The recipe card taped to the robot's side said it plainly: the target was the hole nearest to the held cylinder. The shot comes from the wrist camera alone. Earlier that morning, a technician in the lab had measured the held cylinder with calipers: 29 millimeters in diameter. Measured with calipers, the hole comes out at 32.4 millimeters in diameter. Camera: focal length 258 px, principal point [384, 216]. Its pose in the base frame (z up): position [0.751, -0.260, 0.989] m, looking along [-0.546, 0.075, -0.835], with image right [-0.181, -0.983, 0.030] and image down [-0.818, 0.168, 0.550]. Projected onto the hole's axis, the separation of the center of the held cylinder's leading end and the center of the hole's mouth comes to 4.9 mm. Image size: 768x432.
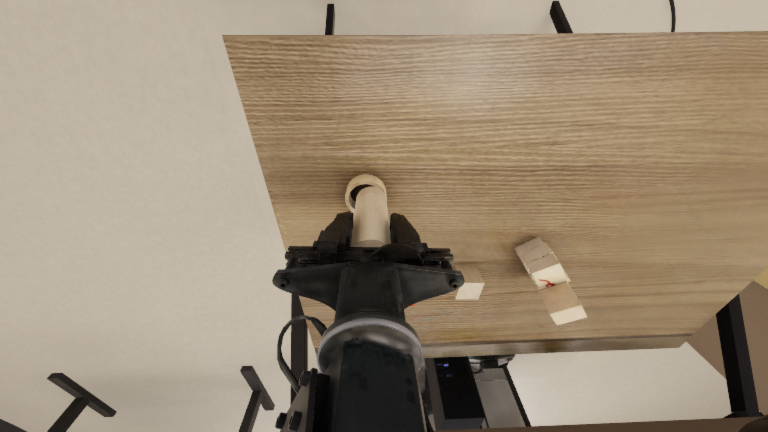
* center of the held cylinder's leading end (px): [371, 200]
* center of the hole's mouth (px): [365, 199]
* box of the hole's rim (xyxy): [349, 184, 382, 213]
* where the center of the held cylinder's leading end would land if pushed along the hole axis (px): [371, 198]
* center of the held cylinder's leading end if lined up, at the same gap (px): [365, 202]

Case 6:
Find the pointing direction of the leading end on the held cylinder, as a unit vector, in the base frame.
[-0.09, 0.03, -1.00]

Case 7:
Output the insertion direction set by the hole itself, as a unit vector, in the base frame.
[0.00, 0.00, -1.00]

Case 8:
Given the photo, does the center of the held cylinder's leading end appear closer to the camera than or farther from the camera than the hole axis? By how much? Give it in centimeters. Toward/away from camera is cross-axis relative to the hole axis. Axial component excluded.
closer, 0.20 cm

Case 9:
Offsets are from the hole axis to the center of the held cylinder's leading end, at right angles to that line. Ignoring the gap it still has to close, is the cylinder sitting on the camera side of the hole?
Yes

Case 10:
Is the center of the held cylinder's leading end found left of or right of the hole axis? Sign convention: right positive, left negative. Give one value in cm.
0.53

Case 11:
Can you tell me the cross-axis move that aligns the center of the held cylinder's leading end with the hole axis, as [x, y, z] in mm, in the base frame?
[-0.6, 5.6, 0.0]

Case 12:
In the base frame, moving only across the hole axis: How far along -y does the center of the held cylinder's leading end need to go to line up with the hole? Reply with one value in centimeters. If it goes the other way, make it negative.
-0.56

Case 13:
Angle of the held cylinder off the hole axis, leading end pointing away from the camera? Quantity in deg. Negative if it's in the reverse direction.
5
